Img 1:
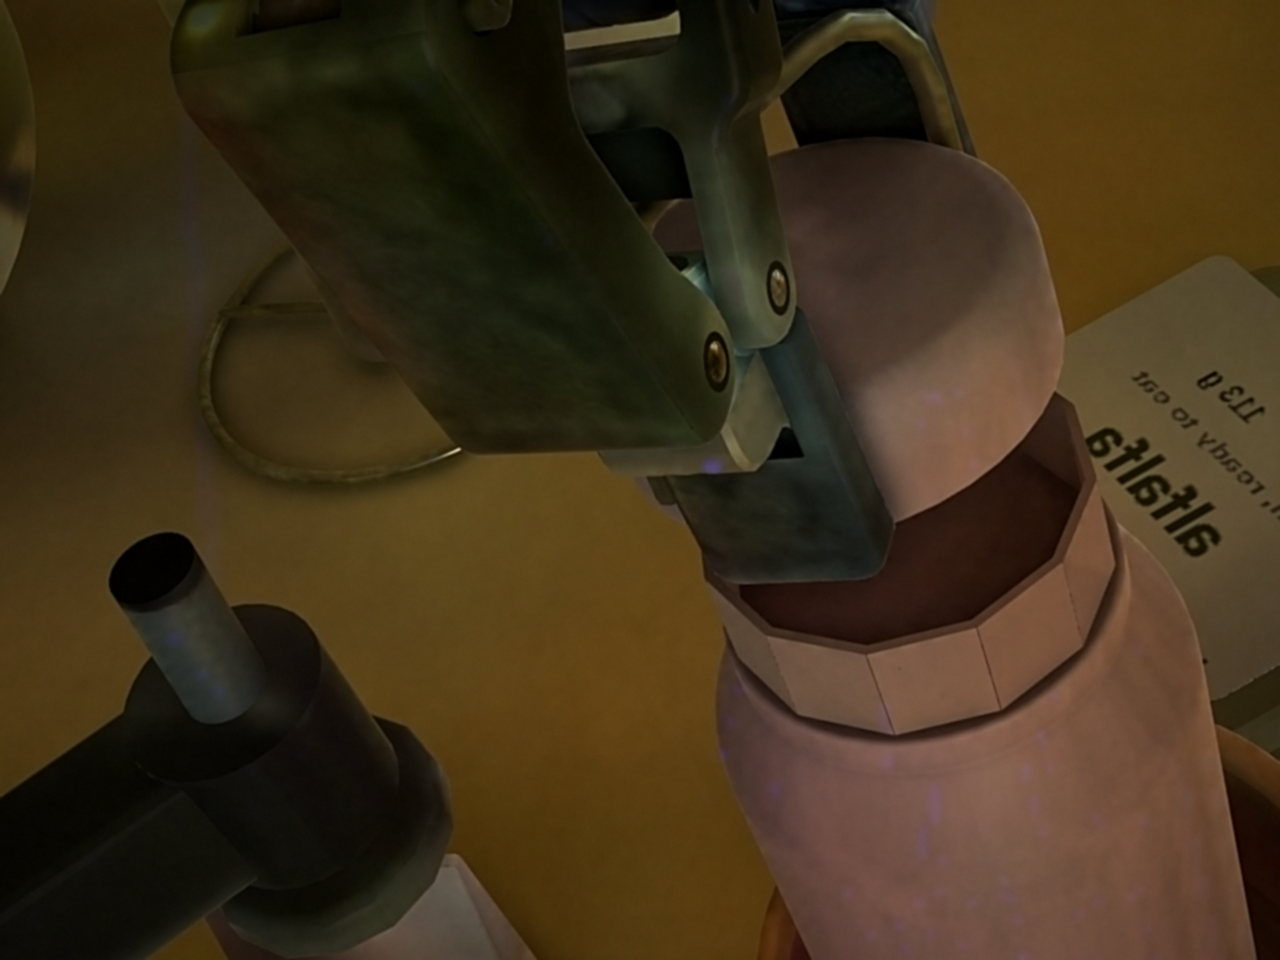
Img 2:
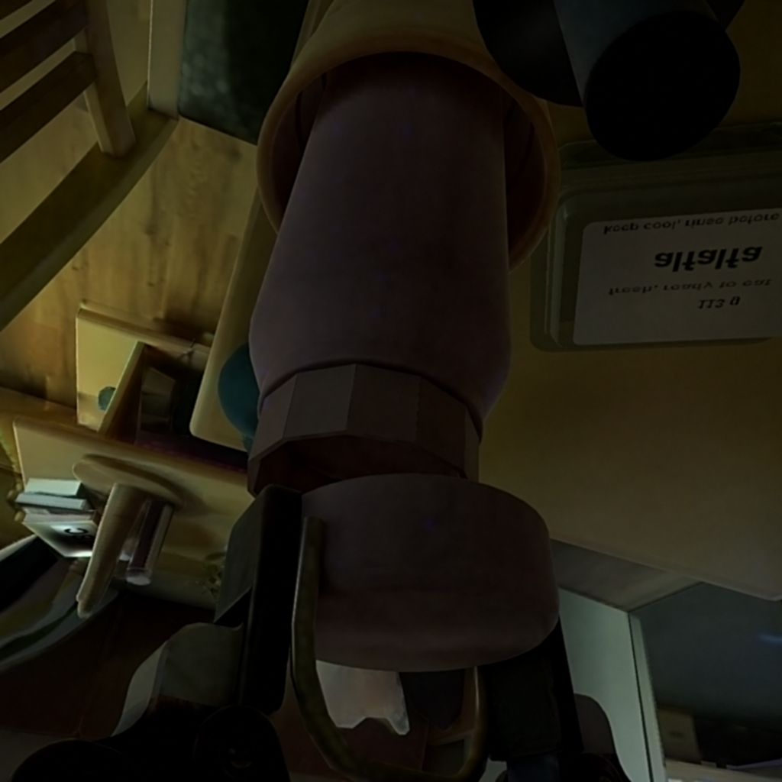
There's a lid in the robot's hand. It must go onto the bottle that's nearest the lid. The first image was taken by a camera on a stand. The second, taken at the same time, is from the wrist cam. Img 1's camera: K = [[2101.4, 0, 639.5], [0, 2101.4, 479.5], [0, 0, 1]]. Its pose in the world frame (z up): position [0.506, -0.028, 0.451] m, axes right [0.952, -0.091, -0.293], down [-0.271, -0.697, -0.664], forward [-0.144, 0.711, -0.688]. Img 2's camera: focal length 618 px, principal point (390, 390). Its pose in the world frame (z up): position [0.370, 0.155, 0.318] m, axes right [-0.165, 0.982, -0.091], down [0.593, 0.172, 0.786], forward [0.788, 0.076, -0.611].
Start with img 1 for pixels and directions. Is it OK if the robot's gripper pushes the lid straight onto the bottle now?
Not yet. Swing the lid's tail end 4° towards the camera, pivoting on its leading end. Move the lid 2.0 mm right and 11.5 mm towards the camera. Then slide it straight on.
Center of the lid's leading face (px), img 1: (838, 382)
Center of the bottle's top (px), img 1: (889, 491)
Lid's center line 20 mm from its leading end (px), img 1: (796, 264)
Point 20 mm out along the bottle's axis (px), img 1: (855, 384)
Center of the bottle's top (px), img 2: (360, 496)
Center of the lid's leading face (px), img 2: (407, 542)
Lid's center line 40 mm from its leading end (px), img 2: (408, 756)
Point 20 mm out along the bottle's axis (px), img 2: (348, 581)
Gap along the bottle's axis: 10.6 mm
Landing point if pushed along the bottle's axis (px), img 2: (411, 499)
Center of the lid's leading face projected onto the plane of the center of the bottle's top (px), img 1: (856, 437)
